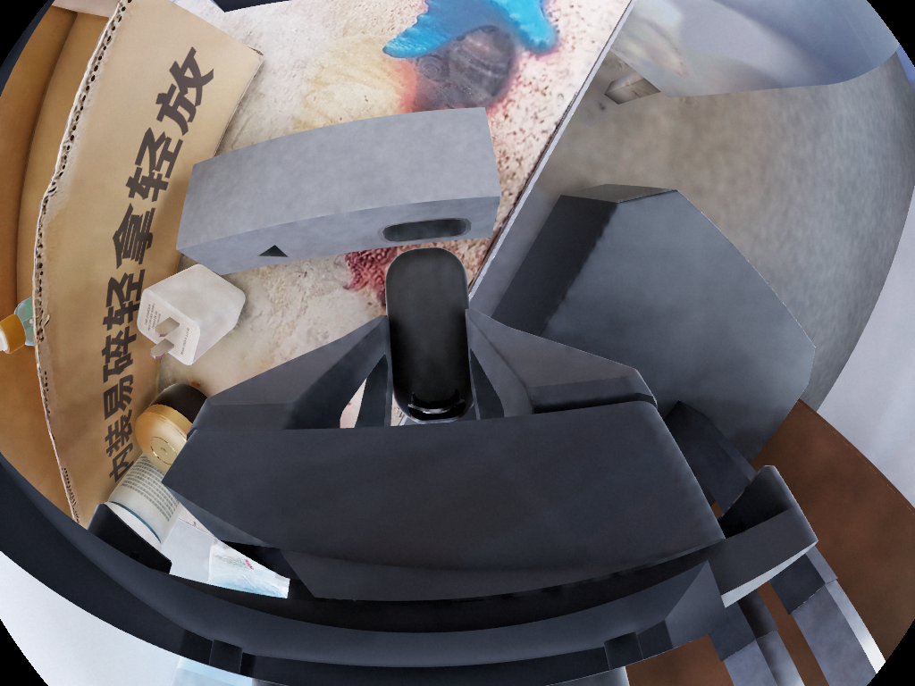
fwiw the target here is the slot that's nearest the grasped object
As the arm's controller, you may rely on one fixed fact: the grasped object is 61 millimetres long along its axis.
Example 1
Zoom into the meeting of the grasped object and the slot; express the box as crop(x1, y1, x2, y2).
crop(230, 110, 580, 460)
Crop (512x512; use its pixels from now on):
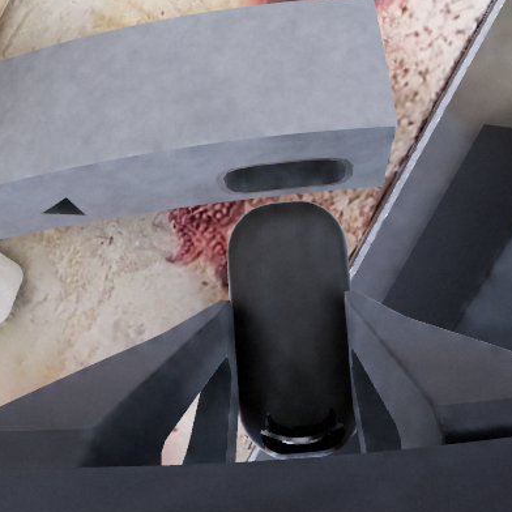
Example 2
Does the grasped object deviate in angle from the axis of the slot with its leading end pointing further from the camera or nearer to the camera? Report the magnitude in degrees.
2° nearer
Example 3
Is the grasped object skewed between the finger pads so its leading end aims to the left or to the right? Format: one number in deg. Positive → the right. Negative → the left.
-1
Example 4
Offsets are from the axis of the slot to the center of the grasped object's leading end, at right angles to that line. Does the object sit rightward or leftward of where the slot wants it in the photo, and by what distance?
Leftward, 1.0 mm
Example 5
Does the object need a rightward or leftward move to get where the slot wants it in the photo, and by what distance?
Rightward, 1.0 mm
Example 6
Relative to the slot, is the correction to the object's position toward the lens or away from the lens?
Away from the lens
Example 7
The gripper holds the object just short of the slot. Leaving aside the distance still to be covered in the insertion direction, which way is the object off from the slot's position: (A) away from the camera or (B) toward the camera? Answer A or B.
B
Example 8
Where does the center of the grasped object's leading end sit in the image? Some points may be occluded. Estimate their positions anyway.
[283, 205]
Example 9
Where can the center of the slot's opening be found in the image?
[284, 176]
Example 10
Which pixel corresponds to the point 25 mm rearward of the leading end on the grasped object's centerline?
[291, 303]
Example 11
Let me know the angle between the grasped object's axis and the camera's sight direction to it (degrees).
68
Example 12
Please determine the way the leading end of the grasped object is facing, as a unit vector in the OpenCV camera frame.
[-0.10, -0.99, 0.12]
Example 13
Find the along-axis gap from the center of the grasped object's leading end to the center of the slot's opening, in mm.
8.8
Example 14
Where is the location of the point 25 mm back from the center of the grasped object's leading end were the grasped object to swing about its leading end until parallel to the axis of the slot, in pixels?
[291, 303]
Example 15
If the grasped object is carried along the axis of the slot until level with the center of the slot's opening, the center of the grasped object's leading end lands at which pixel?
[280, 173]
